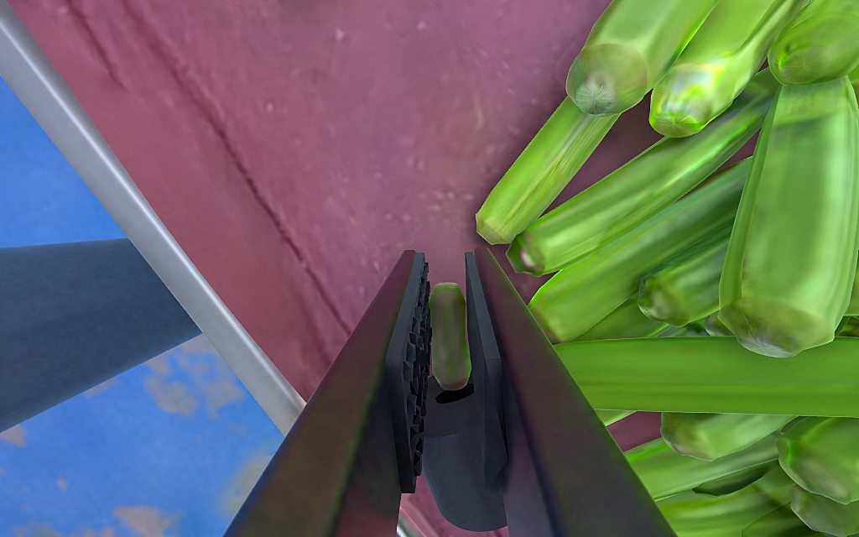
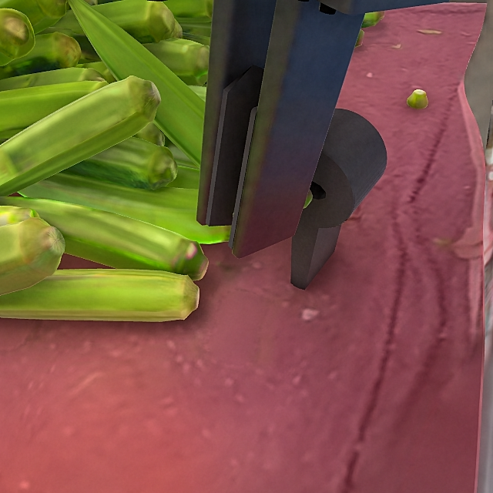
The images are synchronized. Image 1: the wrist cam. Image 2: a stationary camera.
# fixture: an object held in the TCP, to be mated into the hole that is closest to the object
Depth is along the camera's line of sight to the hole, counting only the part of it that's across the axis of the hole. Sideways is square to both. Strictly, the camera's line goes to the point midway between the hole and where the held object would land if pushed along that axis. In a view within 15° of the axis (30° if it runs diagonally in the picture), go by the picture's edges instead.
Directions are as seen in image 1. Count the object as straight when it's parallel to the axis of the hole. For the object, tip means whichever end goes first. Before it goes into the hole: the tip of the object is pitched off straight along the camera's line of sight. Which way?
Away from the lens

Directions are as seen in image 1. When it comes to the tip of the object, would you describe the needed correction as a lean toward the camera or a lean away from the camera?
Toward

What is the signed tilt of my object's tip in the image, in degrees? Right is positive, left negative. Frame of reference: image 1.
-12°

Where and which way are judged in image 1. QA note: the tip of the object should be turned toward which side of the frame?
Right
